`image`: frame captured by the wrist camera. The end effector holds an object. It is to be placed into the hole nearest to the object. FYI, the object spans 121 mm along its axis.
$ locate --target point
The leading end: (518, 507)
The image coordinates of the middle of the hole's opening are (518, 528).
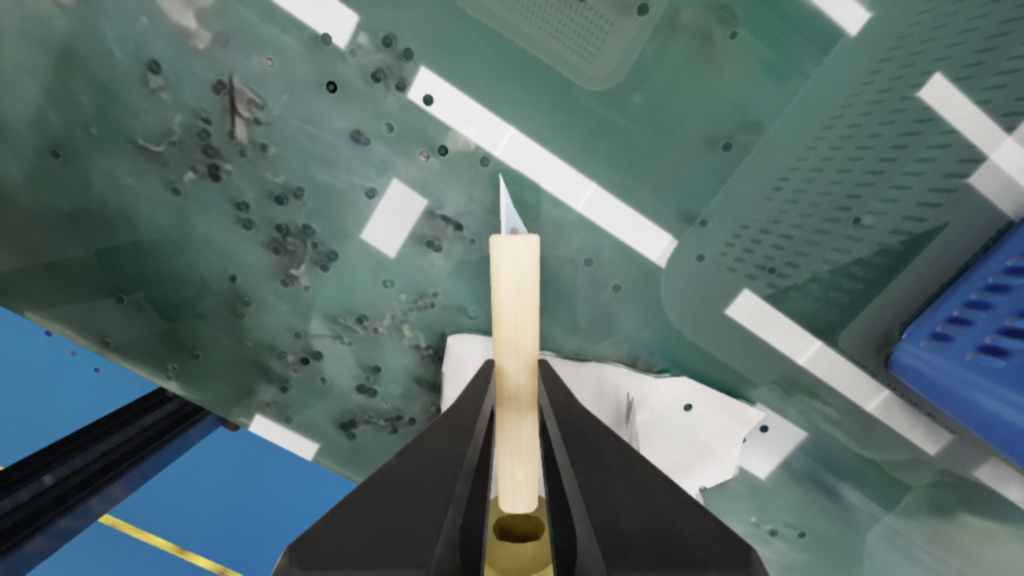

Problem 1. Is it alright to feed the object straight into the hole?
Yes. It's lined up and straight, so slide it straight in.
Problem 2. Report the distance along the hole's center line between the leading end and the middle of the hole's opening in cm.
1.18 cm
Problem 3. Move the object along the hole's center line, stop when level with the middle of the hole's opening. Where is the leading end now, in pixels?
(518, 531)
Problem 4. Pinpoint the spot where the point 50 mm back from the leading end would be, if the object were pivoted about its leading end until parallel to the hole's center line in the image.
(515, 391)
